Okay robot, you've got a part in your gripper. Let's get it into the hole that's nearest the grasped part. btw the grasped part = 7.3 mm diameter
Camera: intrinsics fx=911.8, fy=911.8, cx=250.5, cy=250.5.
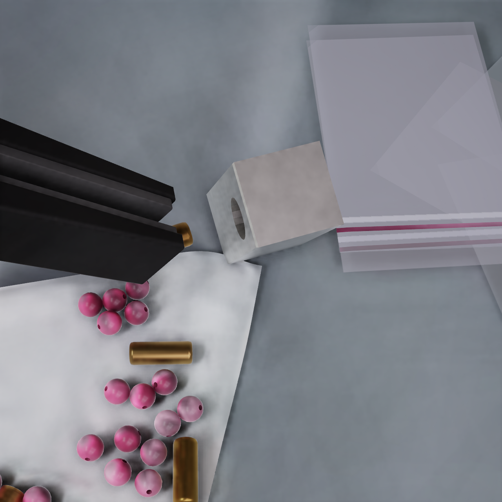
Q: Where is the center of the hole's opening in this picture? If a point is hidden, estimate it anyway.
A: (238,218)
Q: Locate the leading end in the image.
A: (190,232)
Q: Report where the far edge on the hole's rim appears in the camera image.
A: (233,219)
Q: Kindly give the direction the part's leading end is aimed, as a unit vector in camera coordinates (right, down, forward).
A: [0.94, -0.31, 0.16]
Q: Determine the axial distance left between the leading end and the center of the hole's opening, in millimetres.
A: 16 mm
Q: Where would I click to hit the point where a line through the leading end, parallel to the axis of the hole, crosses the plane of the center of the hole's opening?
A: (240,219)
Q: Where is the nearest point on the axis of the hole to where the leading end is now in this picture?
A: (188,231)
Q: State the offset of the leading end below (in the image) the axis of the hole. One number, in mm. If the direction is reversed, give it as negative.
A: 0
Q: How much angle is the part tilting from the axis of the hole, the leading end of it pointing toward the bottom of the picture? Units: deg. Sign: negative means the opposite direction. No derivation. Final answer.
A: -3
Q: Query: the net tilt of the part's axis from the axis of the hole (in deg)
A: 4°
